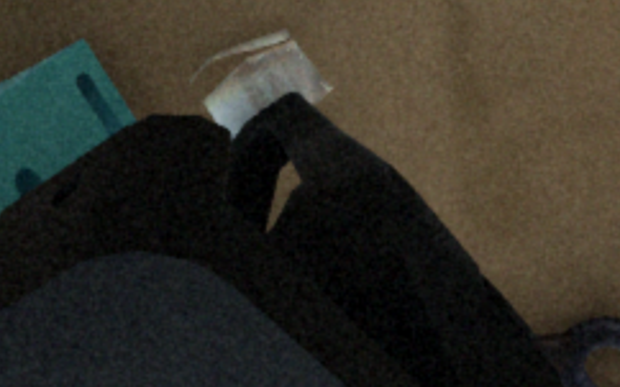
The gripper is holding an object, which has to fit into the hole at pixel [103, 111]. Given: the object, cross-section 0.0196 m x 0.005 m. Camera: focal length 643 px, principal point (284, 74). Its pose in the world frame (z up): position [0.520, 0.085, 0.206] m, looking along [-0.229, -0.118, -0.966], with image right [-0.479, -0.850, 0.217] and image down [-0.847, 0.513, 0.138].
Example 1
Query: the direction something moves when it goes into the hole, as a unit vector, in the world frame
[0.00, 0.93, -0.37]
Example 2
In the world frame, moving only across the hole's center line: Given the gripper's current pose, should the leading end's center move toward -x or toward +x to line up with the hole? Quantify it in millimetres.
+x, 13 mm
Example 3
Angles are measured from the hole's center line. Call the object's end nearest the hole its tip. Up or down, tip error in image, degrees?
Down 4.8°
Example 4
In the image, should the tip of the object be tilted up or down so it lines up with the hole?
up
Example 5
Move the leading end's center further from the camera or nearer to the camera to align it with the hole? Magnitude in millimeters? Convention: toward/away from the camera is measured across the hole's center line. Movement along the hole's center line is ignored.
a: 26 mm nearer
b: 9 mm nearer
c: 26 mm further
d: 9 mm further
d
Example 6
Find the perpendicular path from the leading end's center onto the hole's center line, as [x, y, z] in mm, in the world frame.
[13.0, -4.5, -11.4]
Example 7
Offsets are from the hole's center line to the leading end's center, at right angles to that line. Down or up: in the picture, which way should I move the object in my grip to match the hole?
up
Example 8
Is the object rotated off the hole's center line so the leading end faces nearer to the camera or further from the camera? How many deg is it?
Nearer, 13.8 deg
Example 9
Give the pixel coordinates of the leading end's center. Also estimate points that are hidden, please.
(218, 124)
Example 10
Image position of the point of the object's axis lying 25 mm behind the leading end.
(309, 68)
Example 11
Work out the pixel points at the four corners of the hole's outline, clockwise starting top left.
(72, 79), (85, 69), (132, 141), (121, 154)
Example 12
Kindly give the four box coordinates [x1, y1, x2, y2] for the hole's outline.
[72, 69, 132, 154]
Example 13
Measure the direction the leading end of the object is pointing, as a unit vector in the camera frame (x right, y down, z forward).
[-0.85, 0.52, 0.01]
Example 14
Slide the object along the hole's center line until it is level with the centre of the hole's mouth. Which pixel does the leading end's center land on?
(113, 174)
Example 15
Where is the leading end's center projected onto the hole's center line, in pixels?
(202, 61)
